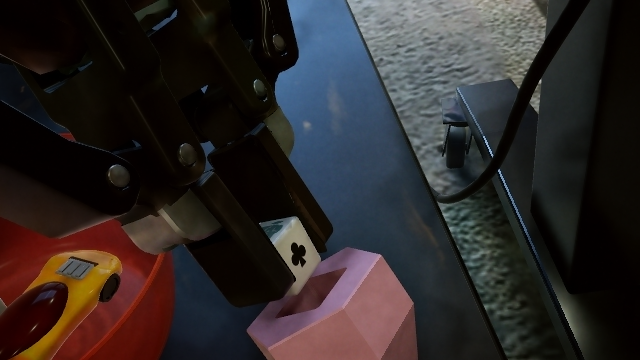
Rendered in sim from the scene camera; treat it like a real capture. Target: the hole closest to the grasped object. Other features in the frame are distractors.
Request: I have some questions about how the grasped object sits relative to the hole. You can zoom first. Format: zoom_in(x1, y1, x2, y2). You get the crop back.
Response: zoom_in(220, 190, 390, 360)
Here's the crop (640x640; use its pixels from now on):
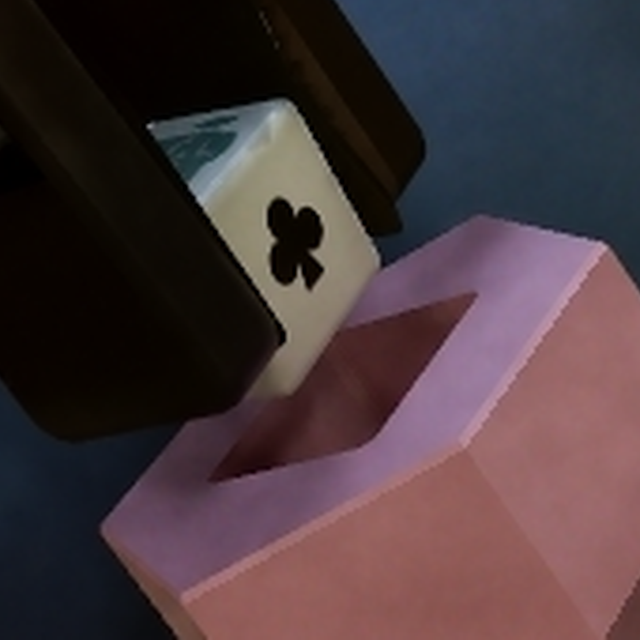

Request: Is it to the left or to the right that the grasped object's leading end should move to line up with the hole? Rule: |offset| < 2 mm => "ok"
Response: right

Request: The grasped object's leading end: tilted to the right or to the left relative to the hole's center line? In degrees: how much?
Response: 5° left

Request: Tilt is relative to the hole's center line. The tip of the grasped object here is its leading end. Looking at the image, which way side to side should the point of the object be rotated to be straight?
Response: Right

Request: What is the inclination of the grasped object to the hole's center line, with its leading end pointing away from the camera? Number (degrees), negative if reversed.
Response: +8

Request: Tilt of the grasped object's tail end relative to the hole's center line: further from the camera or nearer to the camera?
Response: nearer

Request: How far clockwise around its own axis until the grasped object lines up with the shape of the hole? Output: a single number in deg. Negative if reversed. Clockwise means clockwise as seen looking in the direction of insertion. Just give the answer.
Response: +2
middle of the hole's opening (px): (342, 387)
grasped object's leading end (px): (261, 340)
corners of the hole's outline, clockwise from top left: (320, 336), (487, 286), (368, 445), (197, 487)
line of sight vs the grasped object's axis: 64°
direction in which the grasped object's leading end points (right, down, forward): [0.44, 0.84, 0.33]
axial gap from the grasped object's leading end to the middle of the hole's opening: 6.2 mm
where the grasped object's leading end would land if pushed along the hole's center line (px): (307, 404)
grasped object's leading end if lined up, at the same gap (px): (296, 322)
